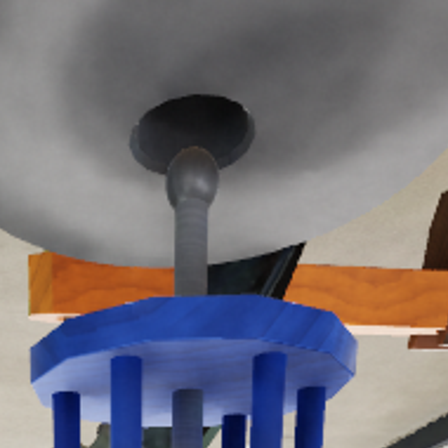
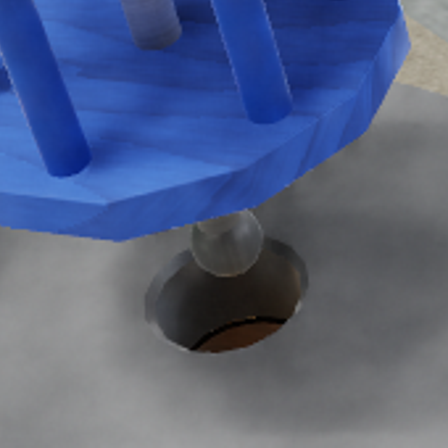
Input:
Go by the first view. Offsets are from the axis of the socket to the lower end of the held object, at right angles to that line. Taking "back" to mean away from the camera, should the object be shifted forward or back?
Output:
back
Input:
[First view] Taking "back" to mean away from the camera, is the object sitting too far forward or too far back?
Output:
too far forward
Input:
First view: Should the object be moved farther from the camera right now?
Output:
Yes
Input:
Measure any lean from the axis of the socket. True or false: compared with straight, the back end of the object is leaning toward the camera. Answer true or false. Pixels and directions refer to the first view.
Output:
false
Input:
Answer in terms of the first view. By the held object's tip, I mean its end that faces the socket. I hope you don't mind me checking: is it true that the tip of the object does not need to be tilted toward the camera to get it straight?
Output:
Yes
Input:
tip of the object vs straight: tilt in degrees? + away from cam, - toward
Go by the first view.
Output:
-2°
